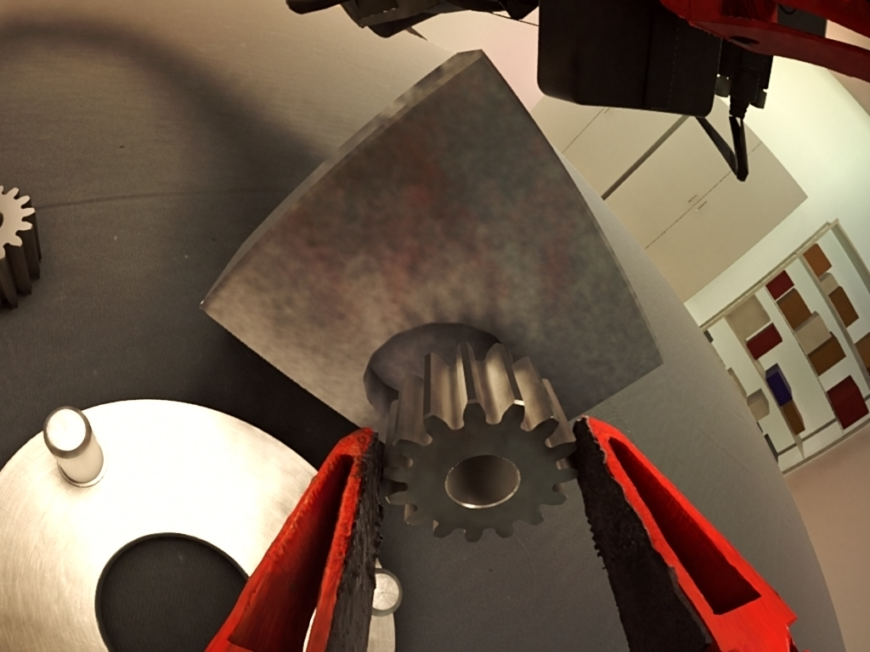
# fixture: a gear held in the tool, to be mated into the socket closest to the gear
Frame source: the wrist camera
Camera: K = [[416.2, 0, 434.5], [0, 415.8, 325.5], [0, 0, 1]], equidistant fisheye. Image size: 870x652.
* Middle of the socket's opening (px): [440, 384]
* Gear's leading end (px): [473, 414]
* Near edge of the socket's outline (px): [429, 322]
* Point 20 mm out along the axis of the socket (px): [446, 439]
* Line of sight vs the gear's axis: 36°
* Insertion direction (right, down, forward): [-0.07, -0.59, 0.80]
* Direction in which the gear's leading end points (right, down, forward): [-0.01, -0.39, 0.92]
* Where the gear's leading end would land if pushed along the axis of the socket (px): [466, 379]
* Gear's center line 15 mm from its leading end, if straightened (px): [481, 461]

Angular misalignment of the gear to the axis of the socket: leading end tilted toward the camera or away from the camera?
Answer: Away

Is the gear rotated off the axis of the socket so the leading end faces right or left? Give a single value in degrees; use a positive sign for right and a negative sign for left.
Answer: 2
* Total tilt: 14°
